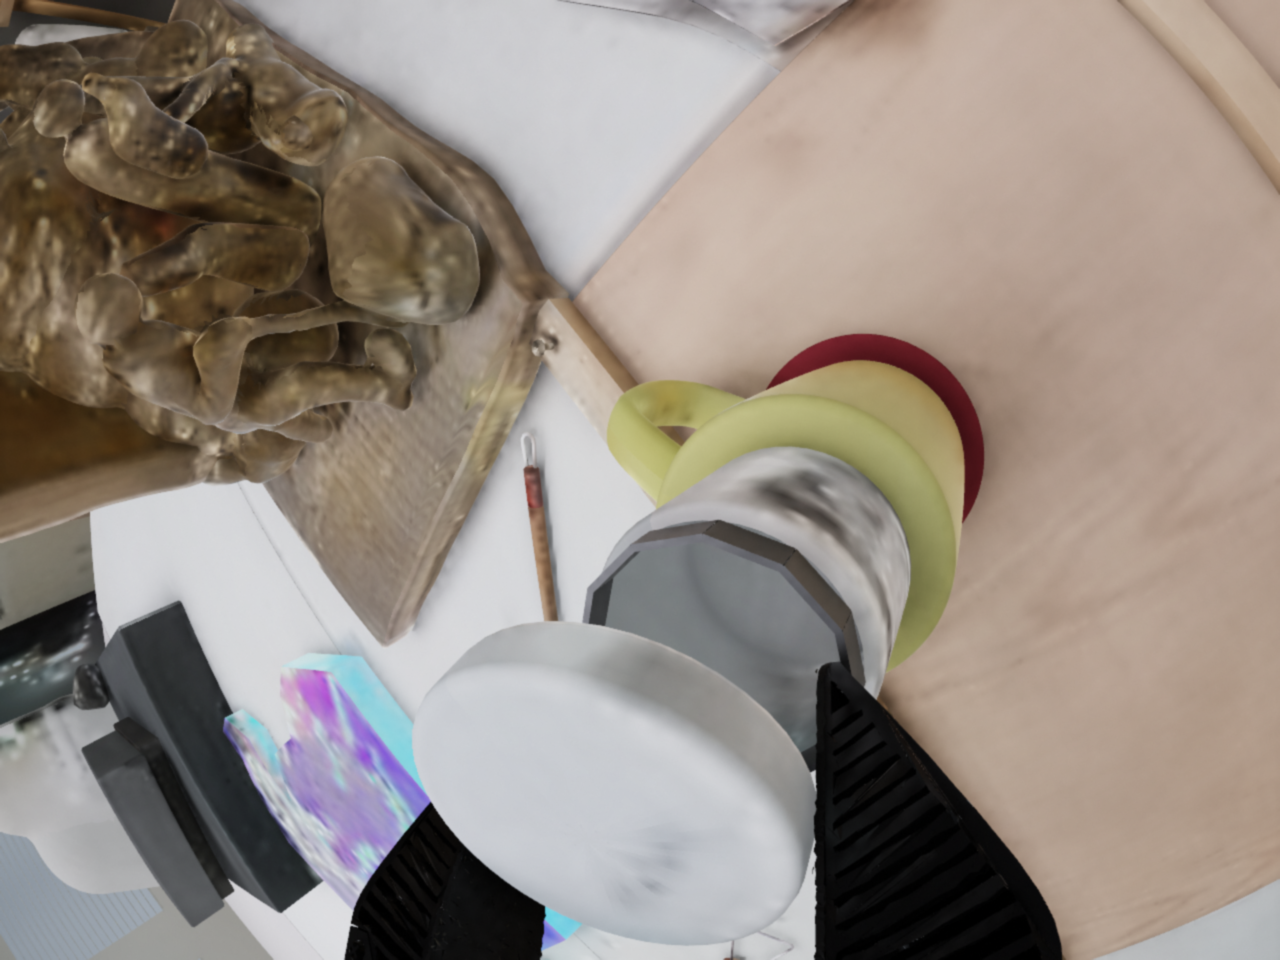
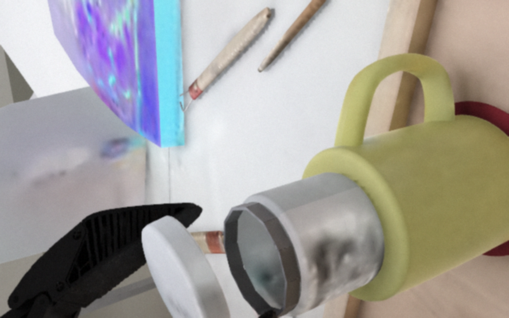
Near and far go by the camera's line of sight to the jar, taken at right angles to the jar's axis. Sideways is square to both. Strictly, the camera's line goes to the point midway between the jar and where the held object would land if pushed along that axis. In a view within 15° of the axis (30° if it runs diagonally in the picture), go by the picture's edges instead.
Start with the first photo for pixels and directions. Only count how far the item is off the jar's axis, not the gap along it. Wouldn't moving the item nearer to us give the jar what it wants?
Yes
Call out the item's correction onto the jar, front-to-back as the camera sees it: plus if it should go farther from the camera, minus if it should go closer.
-5.4 mm
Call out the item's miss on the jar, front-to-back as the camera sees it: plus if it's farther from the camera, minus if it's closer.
+5.4 mm
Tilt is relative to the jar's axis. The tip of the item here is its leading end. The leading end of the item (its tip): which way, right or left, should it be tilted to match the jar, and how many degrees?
Right, 9°
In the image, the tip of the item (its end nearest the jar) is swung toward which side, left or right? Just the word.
left
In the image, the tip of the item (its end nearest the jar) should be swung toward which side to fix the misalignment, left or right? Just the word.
right
